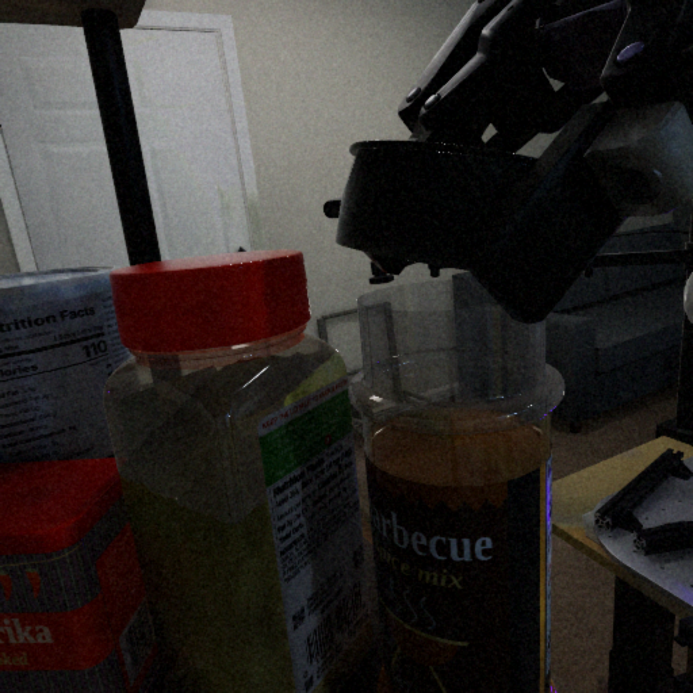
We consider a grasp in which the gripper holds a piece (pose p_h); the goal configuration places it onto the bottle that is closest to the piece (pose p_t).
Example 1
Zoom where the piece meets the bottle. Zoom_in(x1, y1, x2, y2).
zoom_in(290, 140, 630, 480)
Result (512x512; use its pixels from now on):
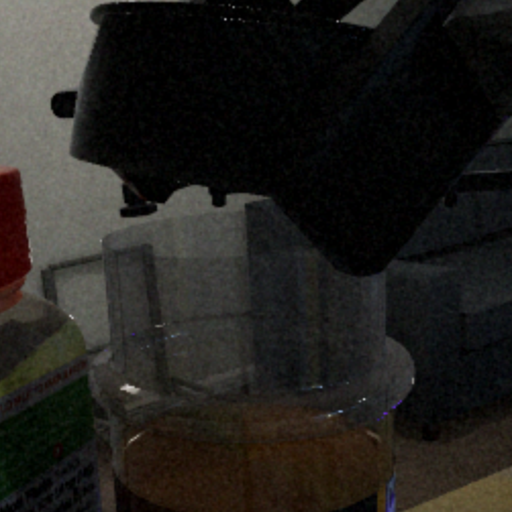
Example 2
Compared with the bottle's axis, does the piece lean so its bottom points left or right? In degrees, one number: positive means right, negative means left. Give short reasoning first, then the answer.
Bottom at [234, 180]
20 mm back along its center line: [259, 53]
If it were straight, that would be at [228, 52]
The difference has a component of 30.2 px right
At about 6.53 px/mm, that's 30.2 / 6.53 = 4.6 mm
Its top leans asin(4.6 / 20) = 13° that way, so its bottom points left
So: -13
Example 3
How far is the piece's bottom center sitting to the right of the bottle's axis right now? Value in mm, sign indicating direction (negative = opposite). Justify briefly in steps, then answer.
Bottom at [234, 180], bottle at [244, 348]
Gap along the axis ≈ 29.0 mm
Pushed straight on, it lands at [241, 348]
Its miss has a component of 2.9 px left
Scale that way ≈ 5.91 px/mm
Offset = 2.9 / 5.91 = 0.5 mm
So: -0.5
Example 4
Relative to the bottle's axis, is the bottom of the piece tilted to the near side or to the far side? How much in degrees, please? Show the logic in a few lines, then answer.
If it were straight, the piece would be seen about 84° from end-on
It's seen about 87° from end-on
Its top leans 87 - 84 = 3° to the far side, so its bottom points to the near side
So: Near side, 3 deg
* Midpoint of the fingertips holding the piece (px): [183, 210]
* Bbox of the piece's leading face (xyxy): [69, 153, 411, 212]
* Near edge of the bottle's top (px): [247, 405]
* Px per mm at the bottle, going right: 5.9
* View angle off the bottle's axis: 72 deg
